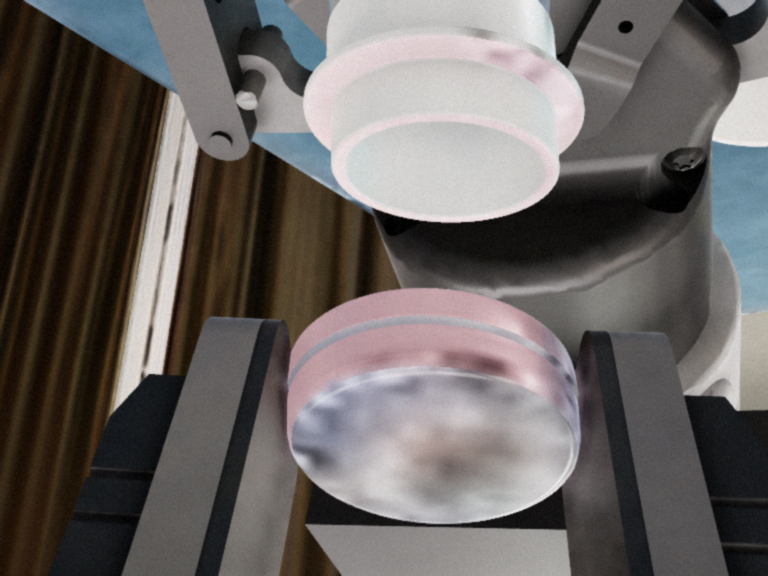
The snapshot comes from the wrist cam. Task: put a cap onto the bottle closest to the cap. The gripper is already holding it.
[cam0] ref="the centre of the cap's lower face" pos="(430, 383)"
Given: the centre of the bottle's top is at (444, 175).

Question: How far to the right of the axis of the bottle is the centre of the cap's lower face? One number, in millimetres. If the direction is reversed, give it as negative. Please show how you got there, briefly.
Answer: Leading end at (430, 383), bottle at (444, 175)
Gap along the axis ≈ 23.6 mm
Pushed straight on, it lands at (438, 172)
Its miss has a component of 5.9 px to the left
Scale that way ≈ 9.21 px/mm
Offset = 5.9 / 9.21 = 0.6 mm
Answer: -0.6
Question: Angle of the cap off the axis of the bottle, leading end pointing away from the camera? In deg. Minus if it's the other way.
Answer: +22
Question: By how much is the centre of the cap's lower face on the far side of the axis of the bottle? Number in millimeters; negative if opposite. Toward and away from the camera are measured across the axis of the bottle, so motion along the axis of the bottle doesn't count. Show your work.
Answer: Leading end at (430, 383), bottle at (444, 175)
Gap along the axis ≈ 23.6 mm
Pushed straight on, it lands at (438, 172)
Its miss has a component of 2.8 px nearer to the camera
Scale that way ≈ 4.4 px/mm
Offset = 2.8 / 4.4 = 0.6 mm
Answer: -0.6
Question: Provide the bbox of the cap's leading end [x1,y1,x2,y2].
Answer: [288, 286, 575, 460]
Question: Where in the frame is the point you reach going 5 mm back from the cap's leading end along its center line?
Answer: (428, 425)
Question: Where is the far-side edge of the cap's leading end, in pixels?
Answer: (427, 460)
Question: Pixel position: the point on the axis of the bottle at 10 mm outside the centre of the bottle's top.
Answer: (441, 260)
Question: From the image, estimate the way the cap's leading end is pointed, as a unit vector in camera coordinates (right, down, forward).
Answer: [0.07, -0.73, 0.68]
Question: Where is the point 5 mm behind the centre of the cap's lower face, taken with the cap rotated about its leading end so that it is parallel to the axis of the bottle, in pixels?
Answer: (428, 433)
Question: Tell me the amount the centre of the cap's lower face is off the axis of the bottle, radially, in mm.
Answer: 0.9 mm
